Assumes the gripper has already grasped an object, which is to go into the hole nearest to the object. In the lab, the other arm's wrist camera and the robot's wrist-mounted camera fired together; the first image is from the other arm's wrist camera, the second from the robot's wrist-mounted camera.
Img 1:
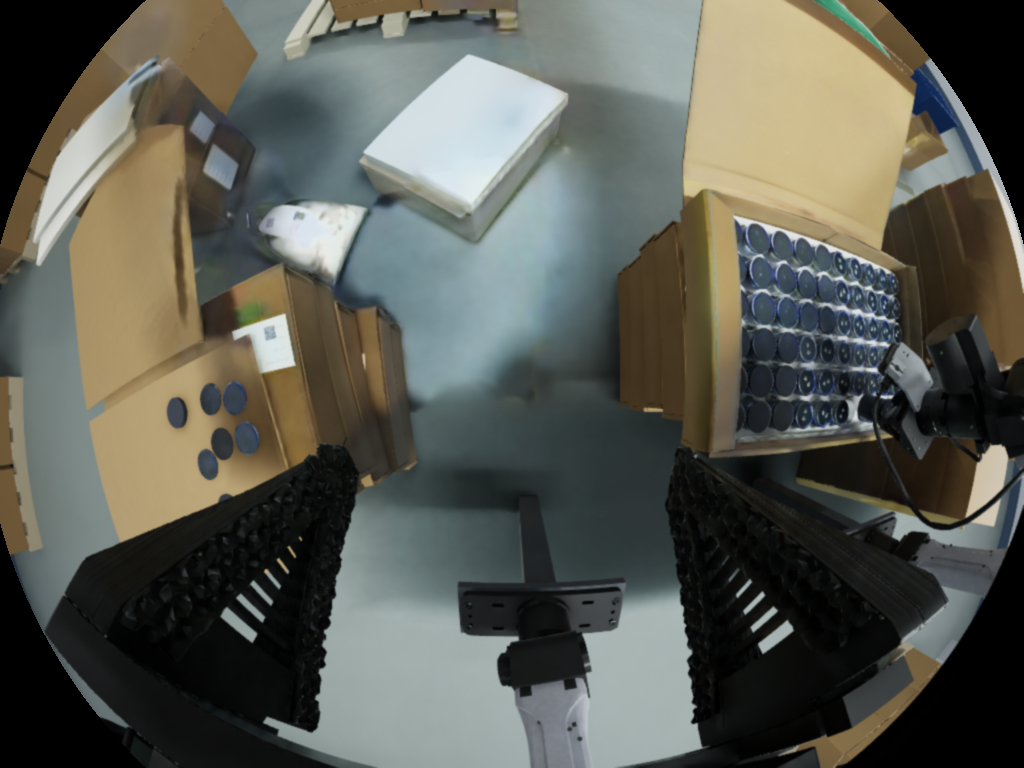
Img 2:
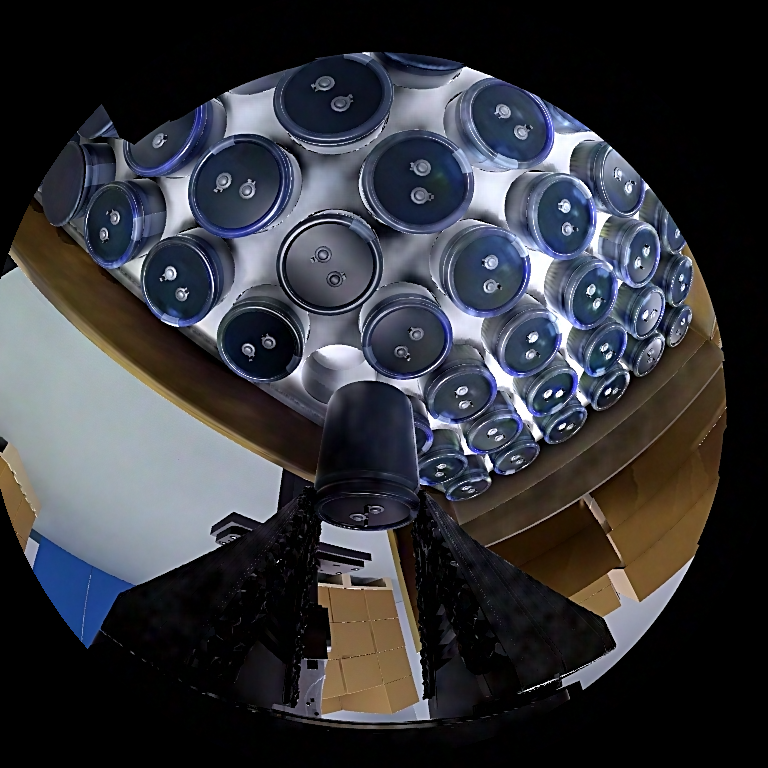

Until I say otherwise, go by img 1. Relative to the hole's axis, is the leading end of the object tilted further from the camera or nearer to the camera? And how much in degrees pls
0.9° further

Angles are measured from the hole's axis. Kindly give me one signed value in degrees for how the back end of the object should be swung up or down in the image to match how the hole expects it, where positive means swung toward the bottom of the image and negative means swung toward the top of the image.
-6.2°

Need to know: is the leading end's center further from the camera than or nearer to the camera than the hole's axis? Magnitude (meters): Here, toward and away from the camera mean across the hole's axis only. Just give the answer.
0.0093 m further

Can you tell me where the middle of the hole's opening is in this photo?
(848, 410)

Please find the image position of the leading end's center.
(864, 405)

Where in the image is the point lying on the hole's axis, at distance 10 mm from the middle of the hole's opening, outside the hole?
(853, 411)

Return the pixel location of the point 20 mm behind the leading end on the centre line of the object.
(873, 408)

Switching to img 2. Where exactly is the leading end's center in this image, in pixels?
(369, 410)

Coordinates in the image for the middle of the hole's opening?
(338, 377)

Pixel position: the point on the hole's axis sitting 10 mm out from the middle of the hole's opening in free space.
(338, 390)

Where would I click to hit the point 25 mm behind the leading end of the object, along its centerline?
(368, 456)

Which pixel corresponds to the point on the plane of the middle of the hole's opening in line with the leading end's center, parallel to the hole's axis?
(366, 377)

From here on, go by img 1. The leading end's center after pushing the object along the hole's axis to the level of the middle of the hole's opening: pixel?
(852, 404)

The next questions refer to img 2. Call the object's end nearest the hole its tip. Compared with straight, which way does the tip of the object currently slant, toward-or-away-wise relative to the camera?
Toward the camera

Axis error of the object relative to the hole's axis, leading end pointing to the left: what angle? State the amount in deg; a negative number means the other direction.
-5.4

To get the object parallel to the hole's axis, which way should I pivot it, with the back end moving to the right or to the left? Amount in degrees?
5.4° right

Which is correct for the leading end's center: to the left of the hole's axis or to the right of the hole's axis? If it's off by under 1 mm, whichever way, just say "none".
Right
